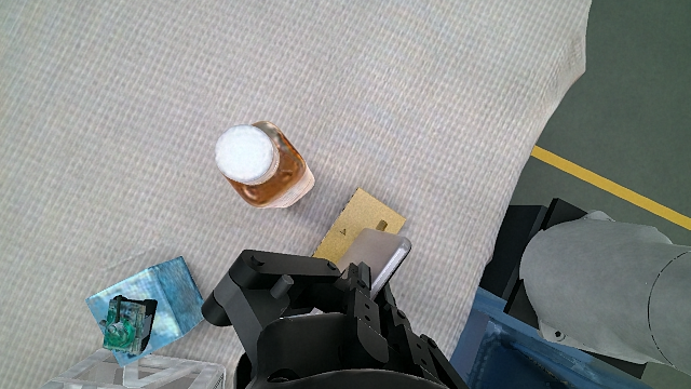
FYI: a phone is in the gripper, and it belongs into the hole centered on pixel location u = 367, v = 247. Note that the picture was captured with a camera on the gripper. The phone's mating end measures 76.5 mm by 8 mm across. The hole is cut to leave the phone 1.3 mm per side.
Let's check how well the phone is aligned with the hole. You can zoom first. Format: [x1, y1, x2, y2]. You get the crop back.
[260, 190, 410, 340]
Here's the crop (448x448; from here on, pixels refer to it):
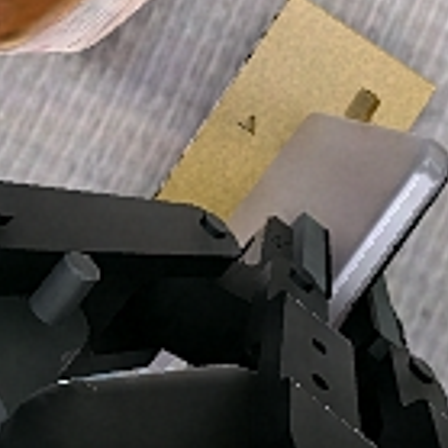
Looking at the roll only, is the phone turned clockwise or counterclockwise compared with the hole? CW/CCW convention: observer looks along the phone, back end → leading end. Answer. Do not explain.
Clockwise
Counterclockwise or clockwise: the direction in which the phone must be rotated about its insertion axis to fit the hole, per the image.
counterclockwise
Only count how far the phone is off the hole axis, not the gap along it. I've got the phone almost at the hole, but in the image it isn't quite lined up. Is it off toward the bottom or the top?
bottom
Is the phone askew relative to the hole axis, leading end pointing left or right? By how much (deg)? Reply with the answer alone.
Left, 1.4°
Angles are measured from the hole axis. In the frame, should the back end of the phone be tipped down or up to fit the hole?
down
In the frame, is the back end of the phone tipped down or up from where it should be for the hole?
up
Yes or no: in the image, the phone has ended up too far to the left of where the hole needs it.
Yes
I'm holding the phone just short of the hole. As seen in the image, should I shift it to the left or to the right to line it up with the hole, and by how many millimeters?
To the right, 27.3 mm
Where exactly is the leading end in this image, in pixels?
(259, 194)
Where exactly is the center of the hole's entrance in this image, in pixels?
(320, 172)
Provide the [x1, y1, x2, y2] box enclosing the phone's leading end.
[196, 116, 320, 274]
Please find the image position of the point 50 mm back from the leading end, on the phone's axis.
(272, 214)
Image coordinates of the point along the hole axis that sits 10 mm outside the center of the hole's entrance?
(323, 175)
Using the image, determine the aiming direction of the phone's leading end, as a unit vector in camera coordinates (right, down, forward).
[-0.08, 0.08, 0.99]
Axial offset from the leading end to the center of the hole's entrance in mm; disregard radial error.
Can't tell exactly from nearly end-on: roughly 0 to 34 mm. A side view would settle it.
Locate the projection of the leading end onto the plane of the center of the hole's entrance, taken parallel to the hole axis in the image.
(254, 183)
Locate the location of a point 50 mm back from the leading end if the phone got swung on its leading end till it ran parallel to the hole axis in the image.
(268, 221)
